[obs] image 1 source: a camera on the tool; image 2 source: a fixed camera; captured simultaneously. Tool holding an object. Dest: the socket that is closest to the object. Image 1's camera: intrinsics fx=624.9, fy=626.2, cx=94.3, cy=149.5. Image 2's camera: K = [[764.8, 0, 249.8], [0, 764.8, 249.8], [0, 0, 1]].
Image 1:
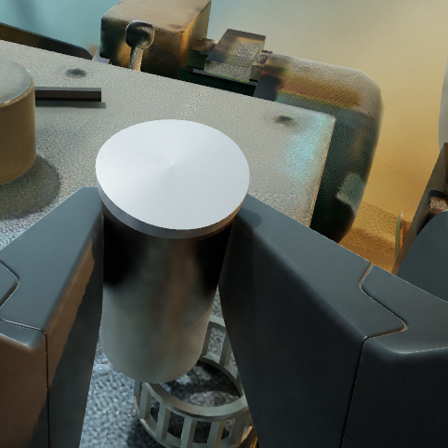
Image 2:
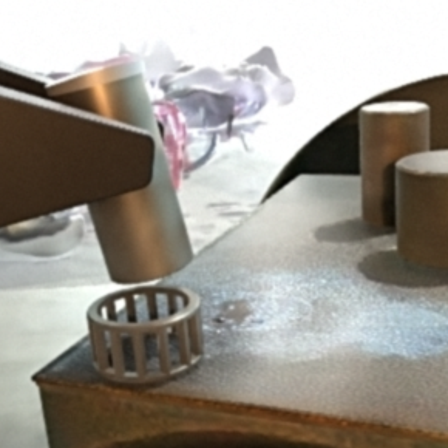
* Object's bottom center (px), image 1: (150,335)
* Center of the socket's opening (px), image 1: (201,359)
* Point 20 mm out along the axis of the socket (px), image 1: (215,286)
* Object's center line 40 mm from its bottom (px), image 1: (168,194)
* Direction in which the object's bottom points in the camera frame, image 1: [0.00, 0.72, 0.69]
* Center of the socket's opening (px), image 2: (143,304)
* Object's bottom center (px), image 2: (152,268)
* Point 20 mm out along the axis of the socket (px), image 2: (132,216)
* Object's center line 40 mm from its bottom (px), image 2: (101,97)
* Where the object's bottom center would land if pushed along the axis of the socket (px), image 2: (155,287)
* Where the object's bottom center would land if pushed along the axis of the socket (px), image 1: (149,350)

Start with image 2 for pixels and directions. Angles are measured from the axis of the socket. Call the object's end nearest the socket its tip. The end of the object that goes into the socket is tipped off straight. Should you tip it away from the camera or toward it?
away

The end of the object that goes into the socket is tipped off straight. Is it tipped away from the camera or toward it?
toward

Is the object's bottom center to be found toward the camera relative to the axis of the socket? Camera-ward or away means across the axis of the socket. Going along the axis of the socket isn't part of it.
No

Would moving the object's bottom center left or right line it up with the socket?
Left

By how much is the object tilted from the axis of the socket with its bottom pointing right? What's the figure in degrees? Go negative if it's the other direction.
10

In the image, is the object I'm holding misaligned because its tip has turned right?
Yes

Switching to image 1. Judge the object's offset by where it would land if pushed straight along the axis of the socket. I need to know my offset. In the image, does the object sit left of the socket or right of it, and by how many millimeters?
Left of it, 10.1 mm

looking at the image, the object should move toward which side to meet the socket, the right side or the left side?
the right side
